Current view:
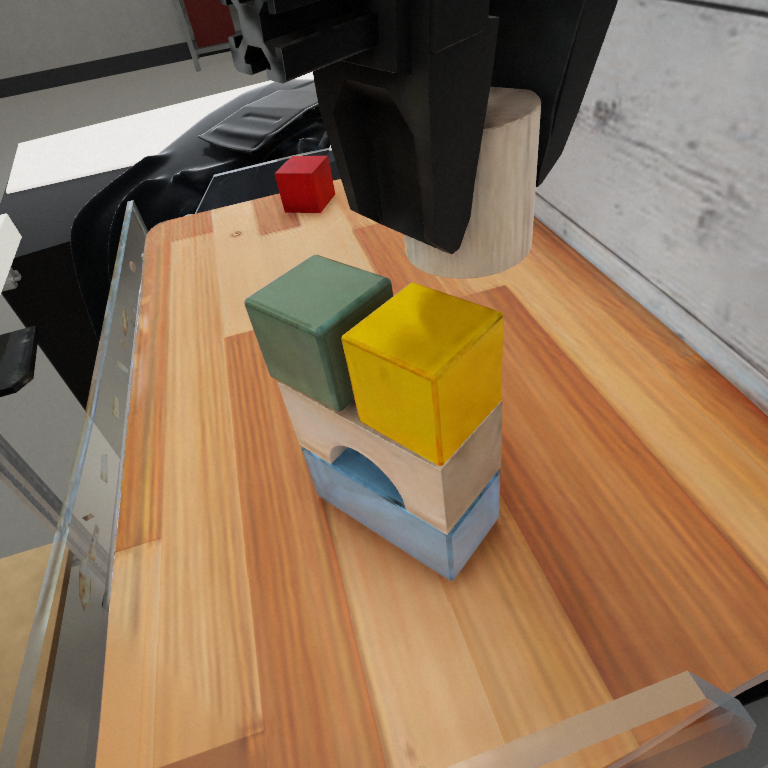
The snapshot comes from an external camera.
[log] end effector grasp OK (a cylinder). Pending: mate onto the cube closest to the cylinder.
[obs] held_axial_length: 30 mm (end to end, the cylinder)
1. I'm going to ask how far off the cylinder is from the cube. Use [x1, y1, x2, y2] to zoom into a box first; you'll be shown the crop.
[270, 70, 670, 470]
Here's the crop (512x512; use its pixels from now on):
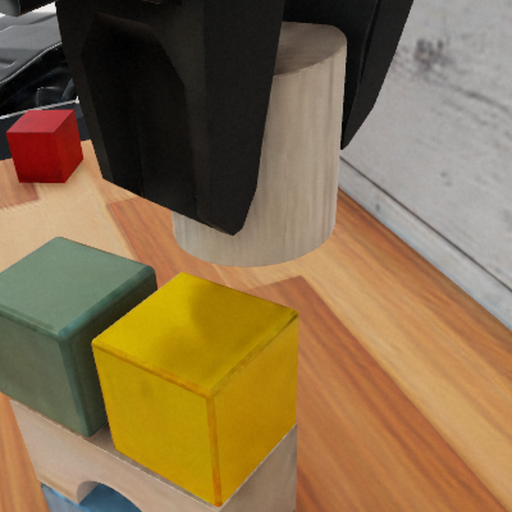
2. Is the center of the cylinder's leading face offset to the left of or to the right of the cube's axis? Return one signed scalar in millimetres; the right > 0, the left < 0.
11.6
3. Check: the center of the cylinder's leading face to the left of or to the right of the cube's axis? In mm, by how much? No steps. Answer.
right, 11.6 mm
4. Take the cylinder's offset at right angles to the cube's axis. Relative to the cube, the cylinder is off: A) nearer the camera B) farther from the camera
B
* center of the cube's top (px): (194, 324)
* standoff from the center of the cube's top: 13.0 mm
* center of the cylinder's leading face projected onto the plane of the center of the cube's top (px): (254, 285)
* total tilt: 0 degrees
